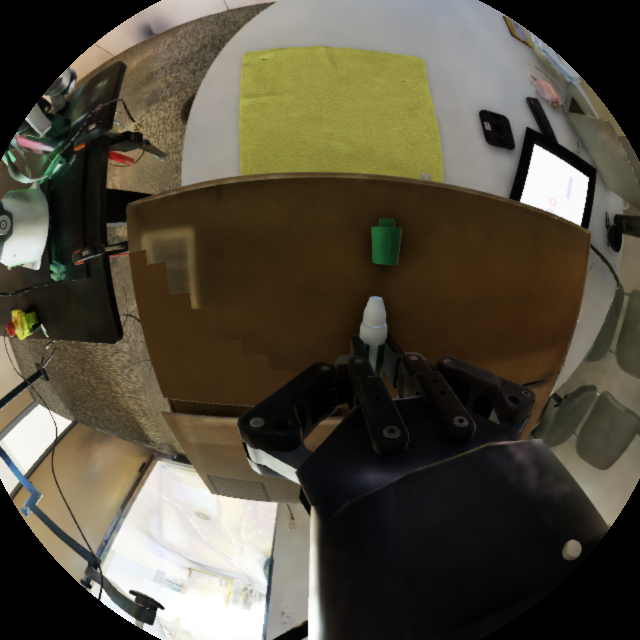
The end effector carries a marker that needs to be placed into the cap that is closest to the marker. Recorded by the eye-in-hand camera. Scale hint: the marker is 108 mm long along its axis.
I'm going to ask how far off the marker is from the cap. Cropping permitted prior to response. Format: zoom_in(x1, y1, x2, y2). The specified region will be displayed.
zoom_in(320, 220, 480, 380)
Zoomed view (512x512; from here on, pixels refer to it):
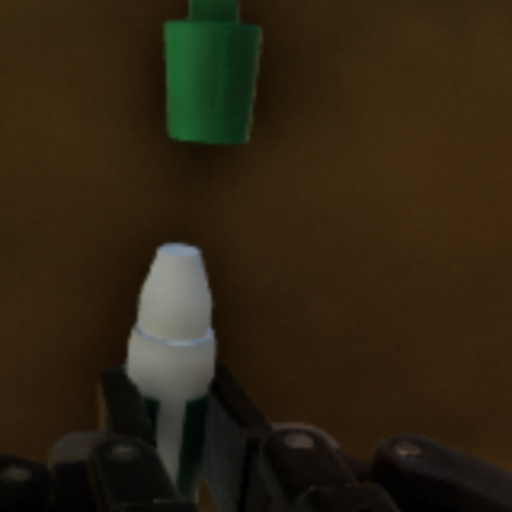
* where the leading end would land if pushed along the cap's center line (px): x=186, y=141
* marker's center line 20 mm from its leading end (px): x=172, y=345
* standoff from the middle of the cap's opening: 21.1 mm
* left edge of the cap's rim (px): x=171, y=135
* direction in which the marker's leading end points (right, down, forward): [0.00, -0.93, -0.36]
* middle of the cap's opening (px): x=208, y=138
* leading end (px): x=179, y=249
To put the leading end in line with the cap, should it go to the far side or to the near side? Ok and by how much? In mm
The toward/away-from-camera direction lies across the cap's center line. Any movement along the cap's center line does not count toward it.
Can't tell exactly from this view: probably between 0.0 mm and 26.0 mm to the far side. A closer look or another angle would help.
